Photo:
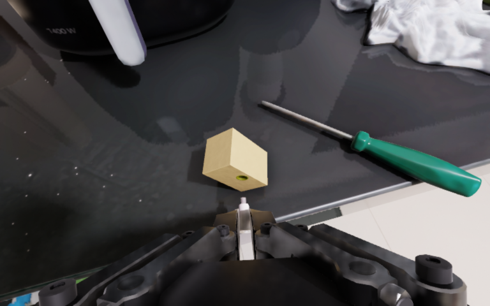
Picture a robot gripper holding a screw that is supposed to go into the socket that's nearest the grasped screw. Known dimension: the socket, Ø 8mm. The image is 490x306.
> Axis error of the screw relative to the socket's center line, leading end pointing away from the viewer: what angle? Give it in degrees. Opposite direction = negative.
0.4

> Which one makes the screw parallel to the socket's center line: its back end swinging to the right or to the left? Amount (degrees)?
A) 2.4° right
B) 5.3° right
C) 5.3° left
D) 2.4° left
C

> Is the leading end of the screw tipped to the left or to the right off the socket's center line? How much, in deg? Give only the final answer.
5.3° left

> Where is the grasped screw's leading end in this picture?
x=243, y=197

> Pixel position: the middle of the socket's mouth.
x=242, y=177

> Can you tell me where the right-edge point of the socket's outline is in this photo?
x=247, y=178

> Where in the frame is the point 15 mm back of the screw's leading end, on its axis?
x=244, y=218

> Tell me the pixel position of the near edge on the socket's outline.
x=242, y=175

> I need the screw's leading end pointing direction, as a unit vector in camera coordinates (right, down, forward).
[-0.06, -0.87, 0.49]

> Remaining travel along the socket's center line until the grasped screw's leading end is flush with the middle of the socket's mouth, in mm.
16 mm

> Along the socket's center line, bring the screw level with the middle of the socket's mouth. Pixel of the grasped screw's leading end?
x=244, y=176
